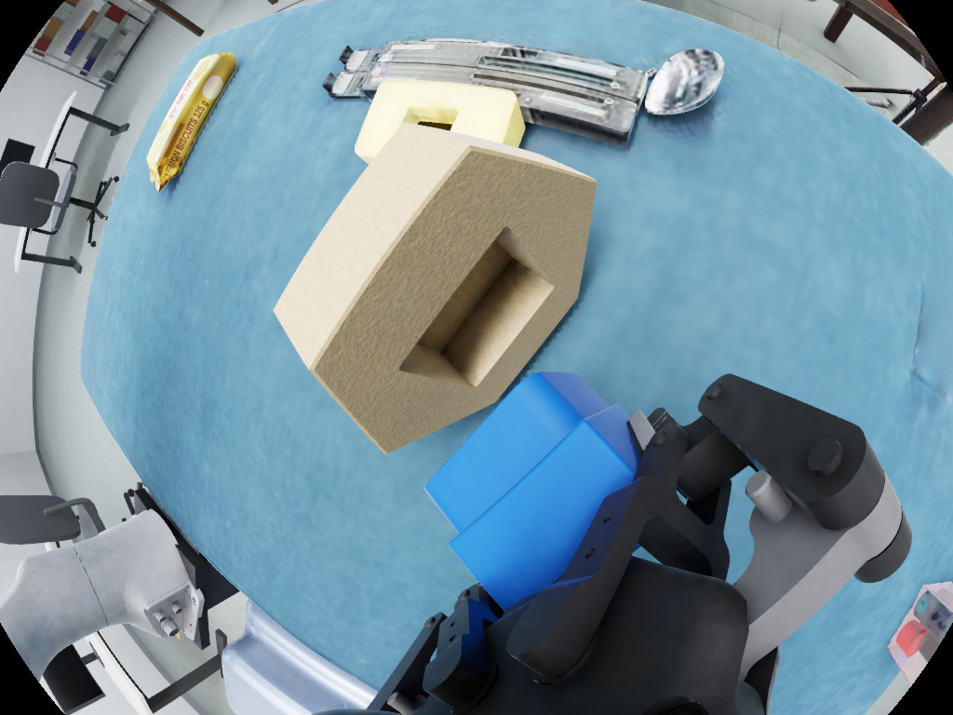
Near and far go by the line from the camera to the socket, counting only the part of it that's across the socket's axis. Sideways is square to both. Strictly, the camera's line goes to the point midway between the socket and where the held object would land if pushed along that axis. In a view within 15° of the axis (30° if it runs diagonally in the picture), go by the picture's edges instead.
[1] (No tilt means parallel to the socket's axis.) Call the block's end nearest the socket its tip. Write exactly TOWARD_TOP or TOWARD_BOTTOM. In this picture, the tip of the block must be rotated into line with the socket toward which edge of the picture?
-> TOWARD_BOTTOM

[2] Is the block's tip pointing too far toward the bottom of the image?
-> No

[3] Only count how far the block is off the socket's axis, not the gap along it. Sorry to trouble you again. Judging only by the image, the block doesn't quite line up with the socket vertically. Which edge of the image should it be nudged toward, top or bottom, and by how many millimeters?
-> Top, 26.7 mm

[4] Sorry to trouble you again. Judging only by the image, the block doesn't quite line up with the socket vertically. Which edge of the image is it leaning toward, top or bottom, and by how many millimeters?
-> Bottom, 26.7 mm

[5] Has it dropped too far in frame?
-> Yes

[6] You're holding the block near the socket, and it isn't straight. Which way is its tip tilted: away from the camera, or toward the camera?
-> toward

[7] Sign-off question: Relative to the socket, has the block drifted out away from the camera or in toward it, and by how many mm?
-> In toward the camera, 3.5 mm

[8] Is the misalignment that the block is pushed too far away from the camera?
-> No

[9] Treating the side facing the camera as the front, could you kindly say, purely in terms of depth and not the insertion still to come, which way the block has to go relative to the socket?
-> Toward the back
